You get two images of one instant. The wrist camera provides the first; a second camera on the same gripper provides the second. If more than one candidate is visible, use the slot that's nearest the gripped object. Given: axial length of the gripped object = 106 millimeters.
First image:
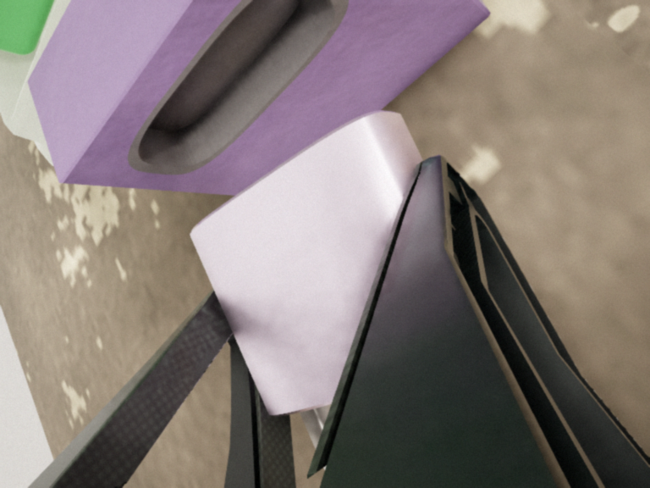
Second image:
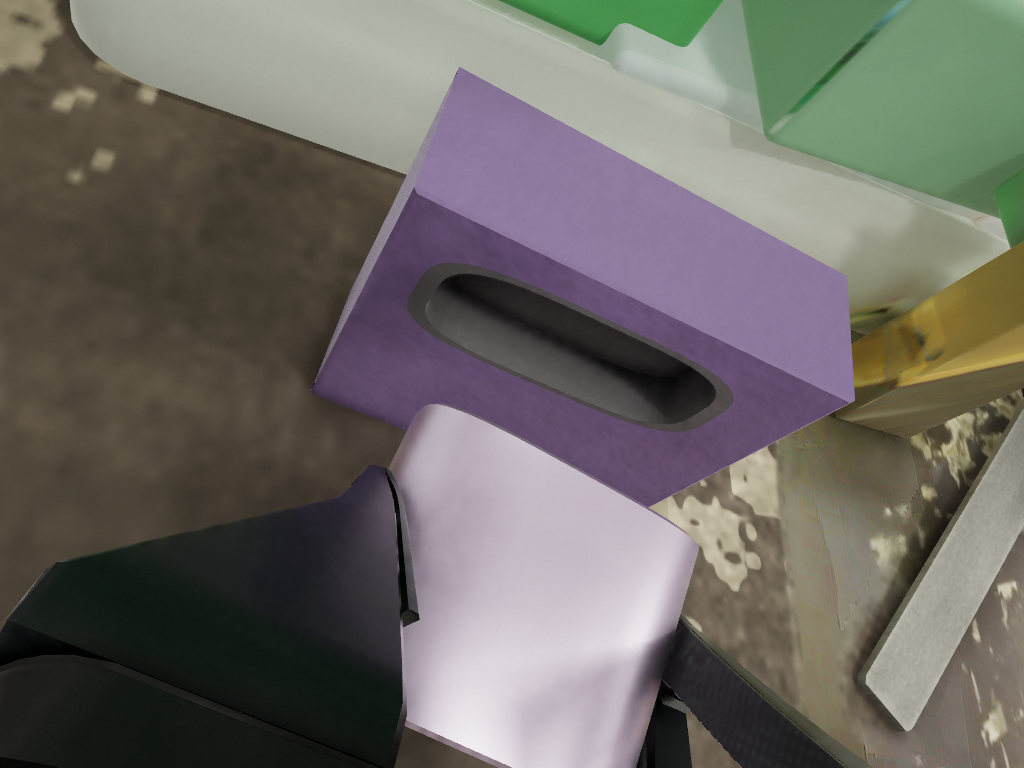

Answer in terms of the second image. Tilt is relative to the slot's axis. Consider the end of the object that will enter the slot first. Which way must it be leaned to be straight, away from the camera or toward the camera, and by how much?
Away from the camera, 6°
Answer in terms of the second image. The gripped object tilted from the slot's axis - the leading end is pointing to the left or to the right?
right
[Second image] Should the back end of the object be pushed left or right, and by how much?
Right, 11°
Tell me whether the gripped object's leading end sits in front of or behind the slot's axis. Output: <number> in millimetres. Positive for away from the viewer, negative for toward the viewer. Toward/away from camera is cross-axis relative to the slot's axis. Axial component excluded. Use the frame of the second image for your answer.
+2.1
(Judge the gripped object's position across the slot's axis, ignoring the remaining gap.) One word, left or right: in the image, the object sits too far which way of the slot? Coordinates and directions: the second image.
right
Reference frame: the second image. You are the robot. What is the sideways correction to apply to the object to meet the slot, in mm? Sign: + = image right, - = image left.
-1.5 mm
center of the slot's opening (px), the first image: x=230, y=90
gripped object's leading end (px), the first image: x=282, y=174
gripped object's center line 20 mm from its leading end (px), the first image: x=323, y=262
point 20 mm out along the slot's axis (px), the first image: x=264, y=165
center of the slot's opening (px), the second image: x=573, y=356
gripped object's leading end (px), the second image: x=560, y=476
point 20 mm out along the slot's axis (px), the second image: x=556, y=450
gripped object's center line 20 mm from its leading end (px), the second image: x=517, y=587
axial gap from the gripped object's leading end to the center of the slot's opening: 23.8 mm
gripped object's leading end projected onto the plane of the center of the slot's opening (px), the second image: x=580, y=364
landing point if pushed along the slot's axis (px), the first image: x=240, y=85
